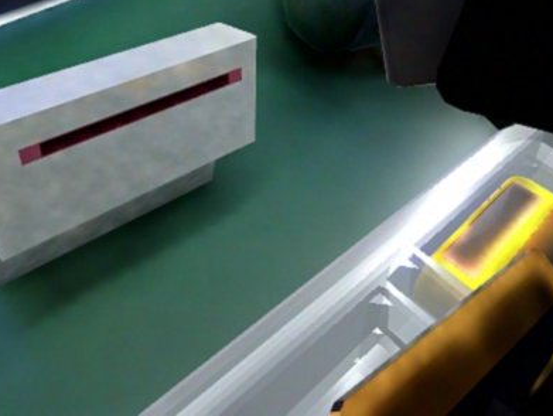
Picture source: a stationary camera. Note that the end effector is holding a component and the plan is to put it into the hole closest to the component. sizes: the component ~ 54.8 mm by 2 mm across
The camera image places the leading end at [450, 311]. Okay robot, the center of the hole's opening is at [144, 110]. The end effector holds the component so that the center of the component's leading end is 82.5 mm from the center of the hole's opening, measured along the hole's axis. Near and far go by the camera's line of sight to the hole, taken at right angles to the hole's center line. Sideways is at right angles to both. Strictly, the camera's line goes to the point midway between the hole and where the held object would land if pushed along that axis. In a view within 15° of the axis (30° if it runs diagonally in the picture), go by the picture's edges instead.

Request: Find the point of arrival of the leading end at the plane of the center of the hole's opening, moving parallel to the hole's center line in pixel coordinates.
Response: [144, 113]
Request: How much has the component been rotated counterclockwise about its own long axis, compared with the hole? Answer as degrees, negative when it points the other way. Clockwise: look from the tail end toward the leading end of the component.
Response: -7
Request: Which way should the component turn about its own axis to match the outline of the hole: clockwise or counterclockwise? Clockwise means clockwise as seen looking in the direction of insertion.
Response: counterclockwise
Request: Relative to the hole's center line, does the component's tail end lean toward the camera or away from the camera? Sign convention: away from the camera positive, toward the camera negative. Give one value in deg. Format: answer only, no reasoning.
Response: 24
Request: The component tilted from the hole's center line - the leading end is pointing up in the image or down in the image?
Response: up
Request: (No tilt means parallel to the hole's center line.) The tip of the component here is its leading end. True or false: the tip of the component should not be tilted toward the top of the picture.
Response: True
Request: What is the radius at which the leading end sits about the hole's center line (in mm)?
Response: 0.8 mm
